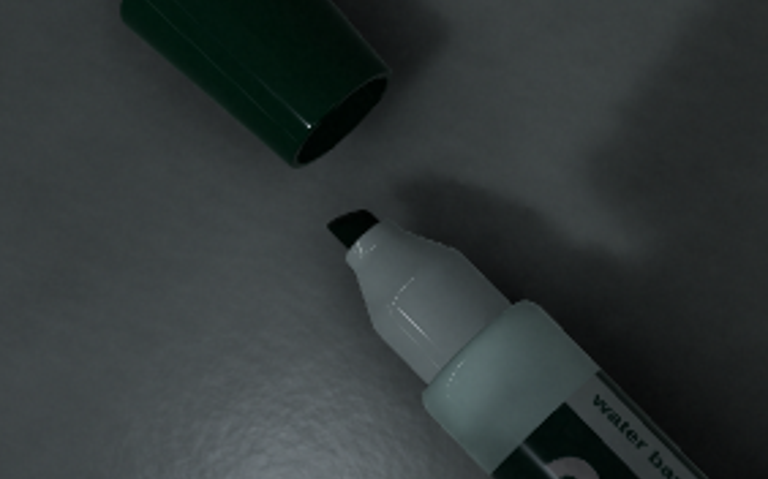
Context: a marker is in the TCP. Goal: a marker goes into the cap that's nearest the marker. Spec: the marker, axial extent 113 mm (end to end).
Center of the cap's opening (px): (342, 120)
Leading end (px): (335, 214)
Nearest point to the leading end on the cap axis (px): (384, 161)
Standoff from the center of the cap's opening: 6.3 mm
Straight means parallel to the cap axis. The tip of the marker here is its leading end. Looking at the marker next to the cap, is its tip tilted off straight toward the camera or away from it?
Its tip is tilted off away from the camera.
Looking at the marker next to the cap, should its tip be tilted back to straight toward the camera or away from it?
Its tip should be tilted back toward the camera.
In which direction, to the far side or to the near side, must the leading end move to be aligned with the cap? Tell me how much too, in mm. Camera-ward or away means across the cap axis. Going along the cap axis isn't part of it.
2.7 mm to the near side
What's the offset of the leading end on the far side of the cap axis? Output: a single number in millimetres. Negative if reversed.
2.7
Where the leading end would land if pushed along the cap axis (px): (294, 174)
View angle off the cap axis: 78°
